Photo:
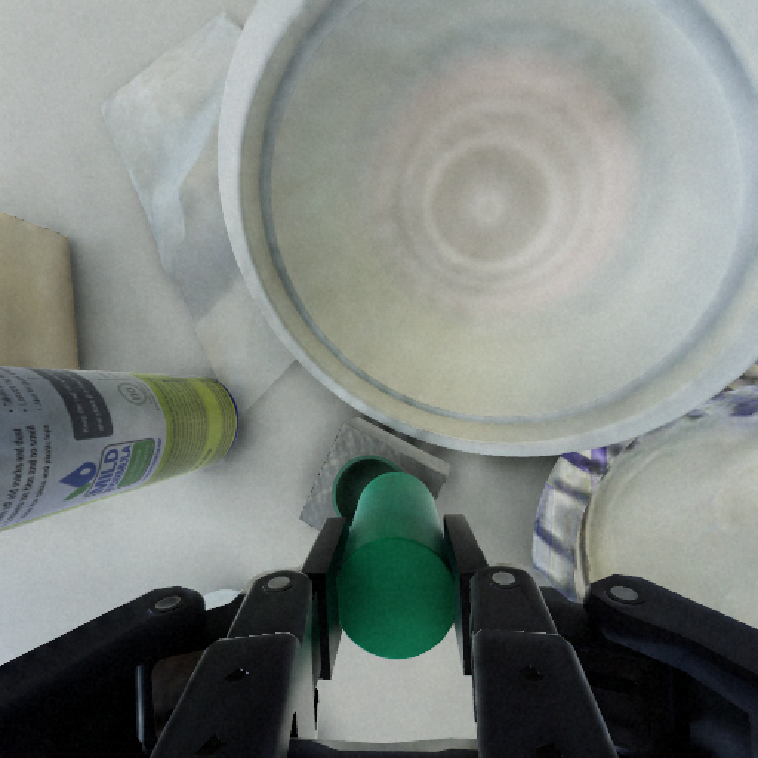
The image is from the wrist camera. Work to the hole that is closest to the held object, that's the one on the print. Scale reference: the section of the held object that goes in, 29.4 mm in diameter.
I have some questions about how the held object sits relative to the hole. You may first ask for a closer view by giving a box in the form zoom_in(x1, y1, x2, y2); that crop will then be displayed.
zoom_in(280, 410, 500, 630)
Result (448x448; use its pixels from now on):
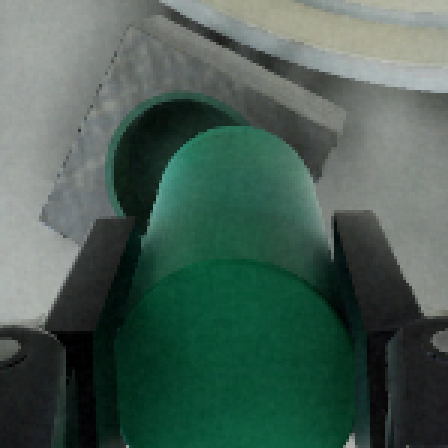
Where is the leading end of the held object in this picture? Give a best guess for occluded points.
x=236, y=202
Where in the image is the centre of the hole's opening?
x=185, y=176
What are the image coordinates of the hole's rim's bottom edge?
x=185, y=253
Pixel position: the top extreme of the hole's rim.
x=185, y=99
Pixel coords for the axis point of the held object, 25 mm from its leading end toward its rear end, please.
x=236, y=259
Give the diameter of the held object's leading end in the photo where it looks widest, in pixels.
157 px
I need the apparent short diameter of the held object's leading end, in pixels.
153 px
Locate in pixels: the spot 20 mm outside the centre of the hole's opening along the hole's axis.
x=160, y=205
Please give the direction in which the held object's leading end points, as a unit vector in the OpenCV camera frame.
[0.05, -0.03, 1.00]
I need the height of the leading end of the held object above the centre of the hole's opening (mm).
12 mm
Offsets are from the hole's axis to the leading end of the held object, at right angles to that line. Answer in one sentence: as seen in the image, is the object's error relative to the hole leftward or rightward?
Its error is rightward.
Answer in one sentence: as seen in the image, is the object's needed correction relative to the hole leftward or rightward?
Its needed correction is leftward.
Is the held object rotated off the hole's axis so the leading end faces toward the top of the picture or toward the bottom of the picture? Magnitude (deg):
Up, 3°
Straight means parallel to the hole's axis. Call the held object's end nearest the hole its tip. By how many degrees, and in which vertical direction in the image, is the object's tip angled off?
3° up
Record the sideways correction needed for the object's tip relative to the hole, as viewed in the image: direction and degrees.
Right, 10°
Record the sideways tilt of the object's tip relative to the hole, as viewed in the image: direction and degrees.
Left, 10°
